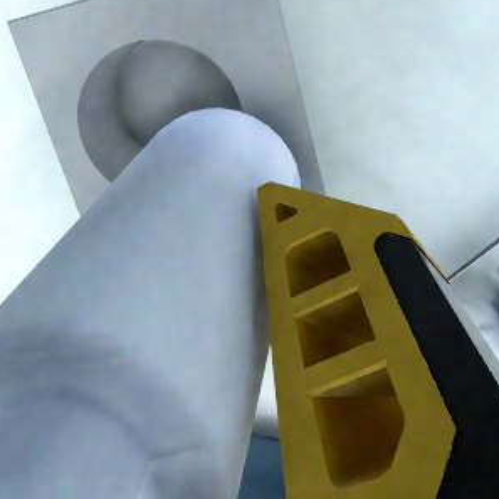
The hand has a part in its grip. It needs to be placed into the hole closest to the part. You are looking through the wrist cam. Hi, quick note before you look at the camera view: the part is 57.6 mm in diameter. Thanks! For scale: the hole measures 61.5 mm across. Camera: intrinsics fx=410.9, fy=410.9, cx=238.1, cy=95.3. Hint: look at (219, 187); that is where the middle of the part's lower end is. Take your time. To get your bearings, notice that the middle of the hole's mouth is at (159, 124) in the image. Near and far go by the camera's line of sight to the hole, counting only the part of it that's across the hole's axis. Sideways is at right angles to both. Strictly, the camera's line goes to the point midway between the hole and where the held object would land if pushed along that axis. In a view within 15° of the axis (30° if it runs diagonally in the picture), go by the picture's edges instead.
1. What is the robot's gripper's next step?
Tilt the part's back end 5° right, pivoting on its leading end. Move the part 29.6 mm left and 8.3 mm closer to the camera. Then guide it straight in.
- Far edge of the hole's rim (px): (125, 192)
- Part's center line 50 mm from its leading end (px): (176, 268)
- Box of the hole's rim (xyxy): [77, 39, 243, 201]
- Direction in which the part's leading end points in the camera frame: [0.16, -0.17, 0.97]
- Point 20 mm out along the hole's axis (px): (142, 143)
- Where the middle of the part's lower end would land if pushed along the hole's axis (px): (221, 180)
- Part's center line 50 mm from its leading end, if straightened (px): (192, 280)
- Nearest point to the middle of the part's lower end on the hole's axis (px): (154, 129)
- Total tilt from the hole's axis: 5°
